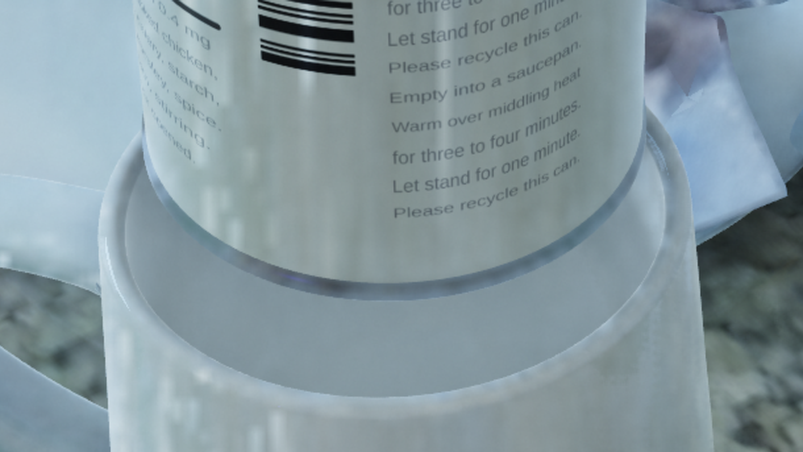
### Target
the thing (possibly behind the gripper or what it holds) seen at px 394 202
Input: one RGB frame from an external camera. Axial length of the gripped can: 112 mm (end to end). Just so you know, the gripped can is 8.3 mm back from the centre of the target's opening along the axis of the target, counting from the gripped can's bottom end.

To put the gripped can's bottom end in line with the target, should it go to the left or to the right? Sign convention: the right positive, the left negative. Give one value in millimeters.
-1
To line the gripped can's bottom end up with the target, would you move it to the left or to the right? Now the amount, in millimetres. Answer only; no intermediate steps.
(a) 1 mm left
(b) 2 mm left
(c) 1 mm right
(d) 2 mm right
a
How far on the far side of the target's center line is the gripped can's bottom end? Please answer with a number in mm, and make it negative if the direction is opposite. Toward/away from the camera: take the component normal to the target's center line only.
+7
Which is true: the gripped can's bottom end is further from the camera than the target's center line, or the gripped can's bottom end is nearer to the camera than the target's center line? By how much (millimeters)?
further, 7 mm
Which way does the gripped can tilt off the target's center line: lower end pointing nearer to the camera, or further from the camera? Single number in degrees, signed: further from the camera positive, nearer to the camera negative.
+1.0
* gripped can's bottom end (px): [394, 128]
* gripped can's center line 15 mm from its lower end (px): [391, 51]
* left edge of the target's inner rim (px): [118, 223]
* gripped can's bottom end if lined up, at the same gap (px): [390, 160]
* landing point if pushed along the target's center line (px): [397, 170]
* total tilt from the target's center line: 1.9°
